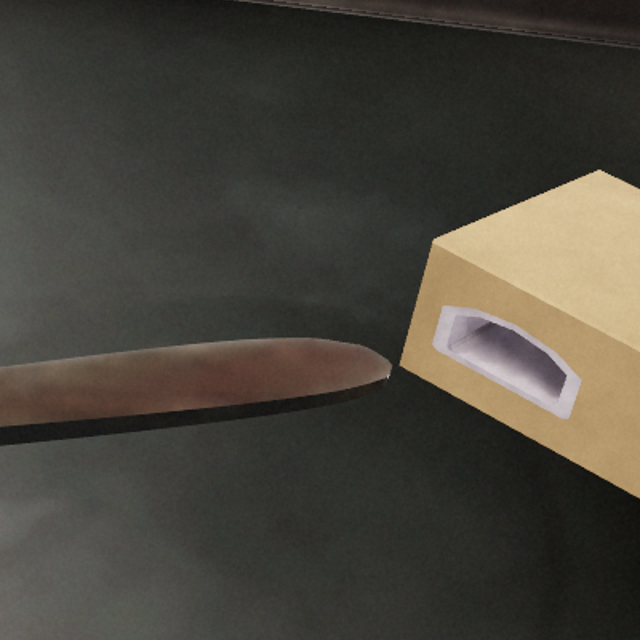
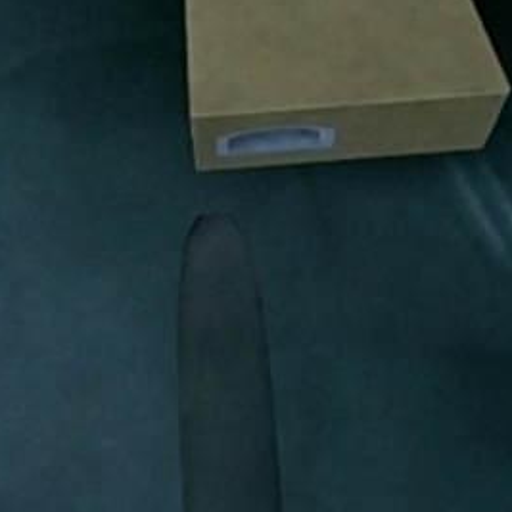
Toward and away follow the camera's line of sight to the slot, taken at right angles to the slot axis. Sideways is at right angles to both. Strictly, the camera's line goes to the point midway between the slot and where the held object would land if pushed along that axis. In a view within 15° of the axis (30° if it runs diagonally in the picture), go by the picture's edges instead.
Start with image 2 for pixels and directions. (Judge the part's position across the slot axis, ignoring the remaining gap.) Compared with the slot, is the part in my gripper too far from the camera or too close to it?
It's too far from the camera.
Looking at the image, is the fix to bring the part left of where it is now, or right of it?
The fix is to bring it right.
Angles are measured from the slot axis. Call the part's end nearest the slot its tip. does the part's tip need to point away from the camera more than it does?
no
